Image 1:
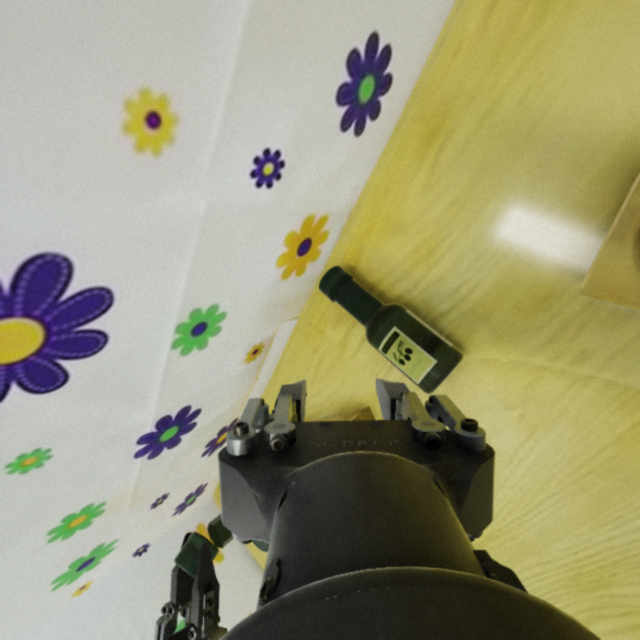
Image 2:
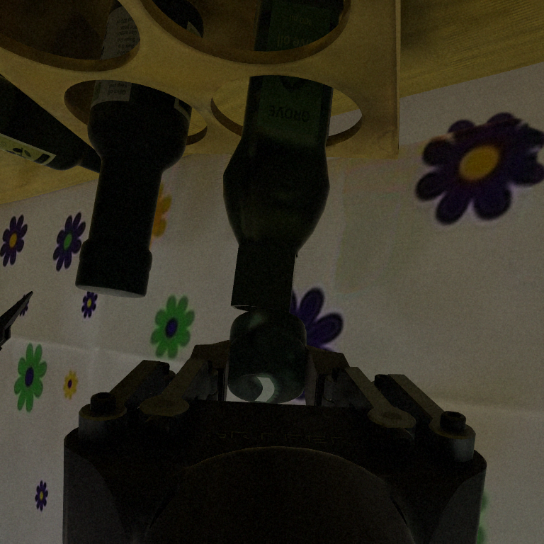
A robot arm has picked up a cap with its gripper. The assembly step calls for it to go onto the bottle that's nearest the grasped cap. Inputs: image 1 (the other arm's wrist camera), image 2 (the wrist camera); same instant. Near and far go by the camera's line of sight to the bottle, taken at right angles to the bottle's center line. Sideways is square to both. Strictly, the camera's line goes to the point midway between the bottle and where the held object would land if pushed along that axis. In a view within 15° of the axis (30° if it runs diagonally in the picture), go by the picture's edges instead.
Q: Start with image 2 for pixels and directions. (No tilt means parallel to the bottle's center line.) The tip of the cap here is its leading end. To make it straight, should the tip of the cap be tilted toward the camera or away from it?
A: The tip should be tilted 26° toward the camera.

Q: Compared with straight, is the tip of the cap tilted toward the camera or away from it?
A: The tip is tilted 26° away from the camera.

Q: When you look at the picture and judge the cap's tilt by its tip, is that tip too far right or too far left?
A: The tip is too far left.

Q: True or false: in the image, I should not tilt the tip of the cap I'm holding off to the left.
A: True

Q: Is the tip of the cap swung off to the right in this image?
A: No.

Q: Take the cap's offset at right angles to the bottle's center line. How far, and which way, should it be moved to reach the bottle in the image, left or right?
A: 4 mm left

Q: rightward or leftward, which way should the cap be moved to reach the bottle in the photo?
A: leftward
